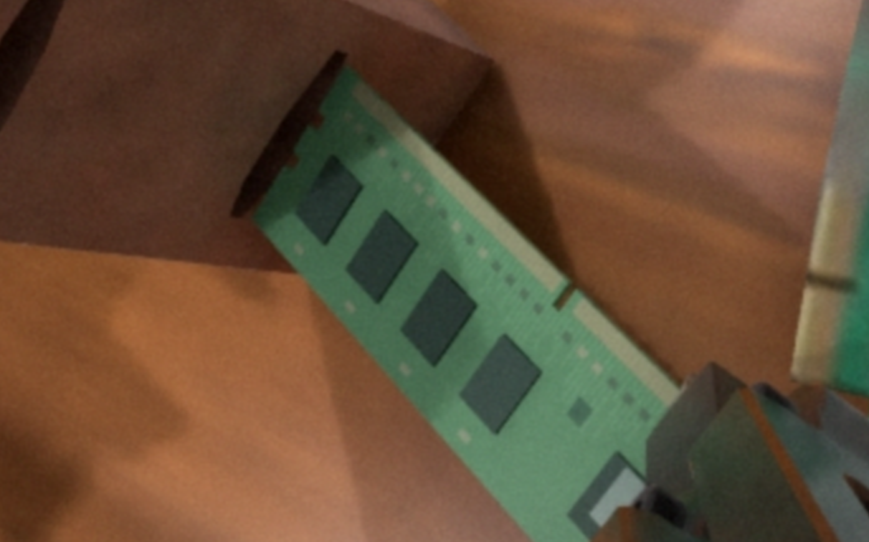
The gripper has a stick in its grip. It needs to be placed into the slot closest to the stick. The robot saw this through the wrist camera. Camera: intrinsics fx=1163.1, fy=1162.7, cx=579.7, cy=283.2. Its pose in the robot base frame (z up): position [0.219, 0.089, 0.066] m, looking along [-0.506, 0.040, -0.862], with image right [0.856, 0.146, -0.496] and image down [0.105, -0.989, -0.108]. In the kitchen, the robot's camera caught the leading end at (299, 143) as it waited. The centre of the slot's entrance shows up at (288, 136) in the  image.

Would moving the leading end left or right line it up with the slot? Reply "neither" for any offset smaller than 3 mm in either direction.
neither

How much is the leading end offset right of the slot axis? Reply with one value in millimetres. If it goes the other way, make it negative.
+1

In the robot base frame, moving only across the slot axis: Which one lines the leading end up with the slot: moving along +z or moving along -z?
+z

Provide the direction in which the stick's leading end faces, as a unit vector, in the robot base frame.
[-0.83, 0.55, 0.01]

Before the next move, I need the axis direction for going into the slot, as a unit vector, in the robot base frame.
[-0.82, 0.57, 0.00]

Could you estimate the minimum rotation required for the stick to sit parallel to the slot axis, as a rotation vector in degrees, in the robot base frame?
[0, 0, -1]

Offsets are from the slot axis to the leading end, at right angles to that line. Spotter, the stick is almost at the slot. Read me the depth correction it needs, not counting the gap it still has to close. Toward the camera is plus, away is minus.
+2 mm

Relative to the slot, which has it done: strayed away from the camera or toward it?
away

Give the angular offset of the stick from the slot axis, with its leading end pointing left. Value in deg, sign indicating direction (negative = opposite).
+1

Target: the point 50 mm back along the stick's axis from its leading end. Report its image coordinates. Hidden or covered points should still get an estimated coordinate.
(488, 350)

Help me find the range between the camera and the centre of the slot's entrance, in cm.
19.1 cm

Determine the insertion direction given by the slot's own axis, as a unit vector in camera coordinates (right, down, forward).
[-0.62, -0.65, 0.44]

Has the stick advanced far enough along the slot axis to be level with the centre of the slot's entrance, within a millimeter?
yes

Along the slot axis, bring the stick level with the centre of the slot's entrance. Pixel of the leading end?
(296, 140)
